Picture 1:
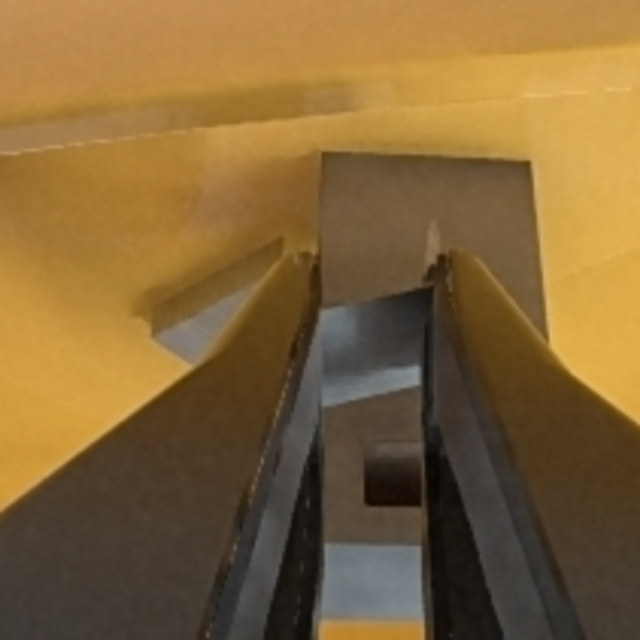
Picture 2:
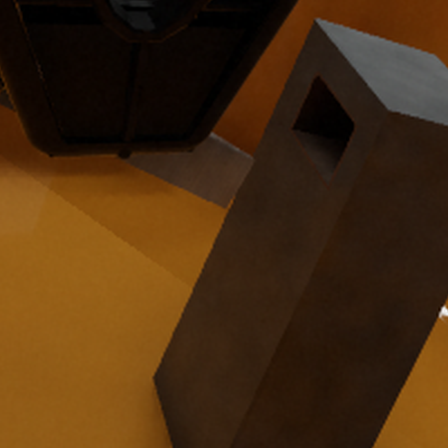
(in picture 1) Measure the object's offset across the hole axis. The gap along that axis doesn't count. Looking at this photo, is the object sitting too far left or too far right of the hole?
It's sitting too far left.
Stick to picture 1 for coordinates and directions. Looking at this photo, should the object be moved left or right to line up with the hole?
It should be moved right.
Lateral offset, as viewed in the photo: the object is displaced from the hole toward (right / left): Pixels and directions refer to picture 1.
Left
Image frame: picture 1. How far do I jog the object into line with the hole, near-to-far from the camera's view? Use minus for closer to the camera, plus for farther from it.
-3.5 mm
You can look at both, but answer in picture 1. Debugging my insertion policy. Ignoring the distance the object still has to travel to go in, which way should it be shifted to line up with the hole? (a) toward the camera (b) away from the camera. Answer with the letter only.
a
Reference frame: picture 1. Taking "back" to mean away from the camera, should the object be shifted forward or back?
forward
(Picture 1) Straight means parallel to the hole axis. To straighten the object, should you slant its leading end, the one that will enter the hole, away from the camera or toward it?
toward
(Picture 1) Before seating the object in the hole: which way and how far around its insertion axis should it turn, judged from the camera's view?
clockwise 14.7°
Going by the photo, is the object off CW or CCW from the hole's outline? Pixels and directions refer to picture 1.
It's off 14.7° CCW.
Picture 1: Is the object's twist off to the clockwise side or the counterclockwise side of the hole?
counterclockwise
